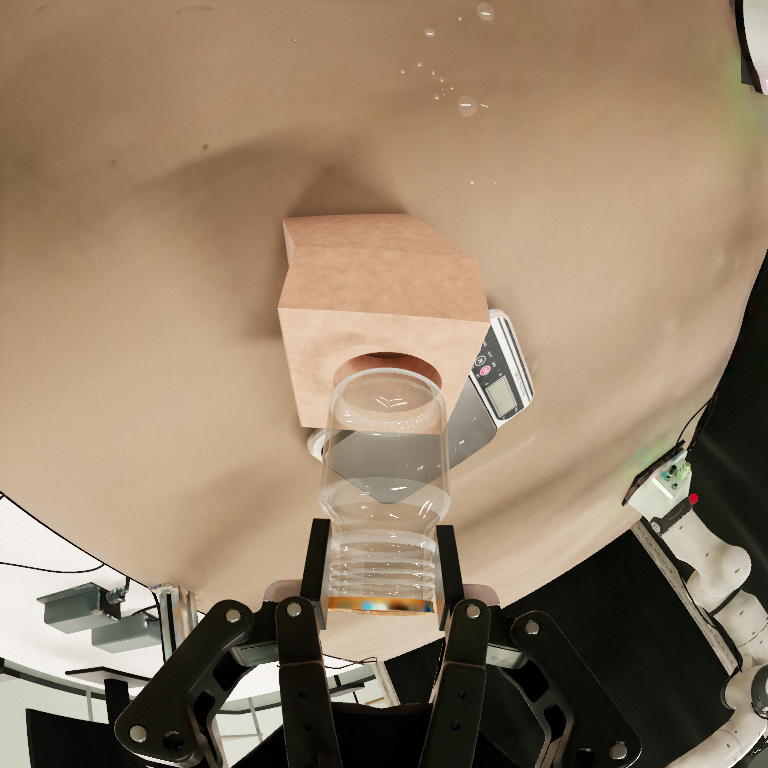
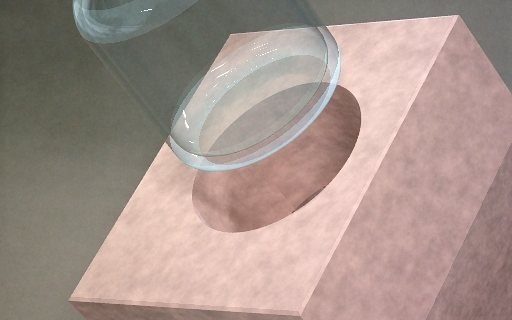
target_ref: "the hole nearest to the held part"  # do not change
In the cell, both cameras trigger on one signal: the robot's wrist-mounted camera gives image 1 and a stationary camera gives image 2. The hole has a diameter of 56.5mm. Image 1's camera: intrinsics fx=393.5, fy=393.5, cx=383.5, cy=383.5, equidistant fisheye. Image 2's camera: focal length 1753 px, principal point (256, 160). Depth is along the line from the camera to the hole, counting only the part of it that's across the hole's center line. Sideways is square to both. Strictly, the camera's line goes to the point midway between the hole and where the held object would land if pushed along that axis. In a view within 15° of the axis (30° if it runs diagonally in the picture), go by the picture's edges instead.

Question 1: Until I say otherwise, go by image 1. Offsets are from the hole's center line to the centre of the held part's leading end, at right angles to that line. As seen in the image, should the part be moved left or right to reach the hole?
Left
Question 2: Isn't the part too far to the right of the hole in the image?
Yes
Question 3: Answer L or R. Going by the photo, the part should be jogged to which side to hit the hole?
L
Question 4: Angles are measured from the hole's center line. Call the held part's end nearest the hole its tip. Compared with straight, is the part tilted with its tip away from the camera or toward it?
It's tilted with its tip away from the camera.
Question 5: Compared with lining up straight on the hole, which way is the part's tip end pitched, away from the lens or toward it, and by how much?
Away from the lens, 3°
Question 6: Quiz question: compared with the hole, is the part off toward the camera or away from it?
Toward it
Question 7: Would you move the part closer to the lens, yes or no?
No
